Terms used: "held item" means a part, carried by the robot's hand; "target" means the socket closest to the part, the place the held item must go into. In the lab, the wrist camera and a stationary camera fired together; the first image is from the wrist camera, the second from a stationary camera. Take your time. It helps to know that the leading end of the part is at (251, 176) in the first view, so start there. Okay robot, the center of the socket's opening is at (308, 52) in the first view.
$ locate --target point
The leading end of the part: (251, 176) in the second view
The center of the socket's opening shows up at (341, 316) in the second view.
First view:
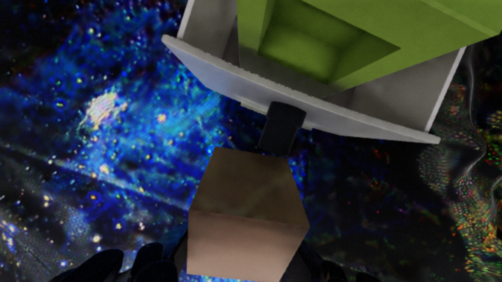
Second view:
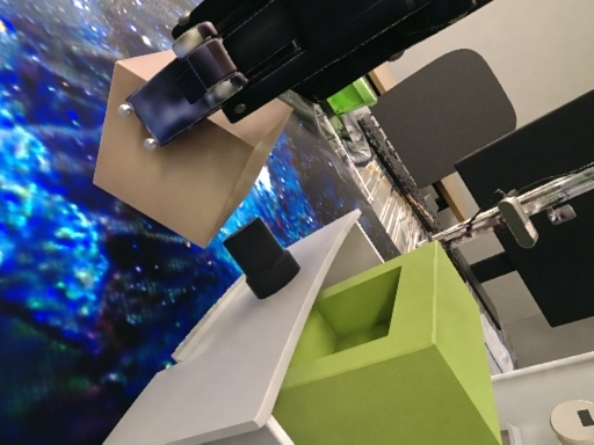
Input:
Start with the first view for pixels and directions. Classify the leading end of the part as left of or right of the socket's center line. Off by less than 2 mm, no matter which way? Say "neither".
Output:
Left
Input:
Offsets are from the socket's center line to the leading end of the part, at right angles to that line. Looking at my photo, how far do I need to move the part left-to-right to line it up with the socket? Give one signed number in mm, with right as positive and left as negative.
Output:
+3.1 mm
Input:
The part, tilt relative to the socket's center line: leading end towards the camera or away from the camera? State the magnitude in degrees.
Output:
24° towards
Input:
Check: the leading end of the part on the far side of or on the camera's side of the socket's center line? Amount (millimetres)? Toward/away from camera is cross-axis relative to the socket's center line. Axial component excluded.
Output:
0.7 mm to the camera's side
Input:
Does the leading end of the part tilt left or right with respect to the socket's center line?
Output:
Left
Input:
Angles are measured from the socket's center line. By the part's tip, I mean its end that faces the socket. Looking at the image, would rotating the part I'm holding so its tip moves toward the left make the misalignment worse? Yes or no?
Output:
Yes
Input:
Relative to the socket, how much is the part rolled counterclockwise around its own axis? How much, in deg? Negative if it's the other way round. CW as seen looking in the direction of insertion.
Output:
-3
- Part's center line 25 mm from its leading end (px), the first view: (244, 204)
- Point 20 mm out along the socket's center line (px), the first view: (295, 83)
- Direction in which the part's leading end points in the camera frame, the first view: [0.20, -0.87, -0.45]
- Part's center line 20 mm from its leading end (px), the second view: (215, 154)
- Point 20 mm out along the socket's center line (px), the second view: (319, 284)
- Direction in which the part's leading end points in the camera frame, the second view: [0.85, 0.52, 0.06]
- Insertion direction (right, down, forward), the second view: [0.55, 0.83, 0.11]
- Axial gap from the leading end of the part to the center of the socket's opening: 83.0 mm
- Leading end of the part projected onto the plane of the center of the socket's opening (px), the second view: (343, 312)
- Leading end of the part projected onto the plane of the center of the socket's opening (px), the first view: (303, 49)
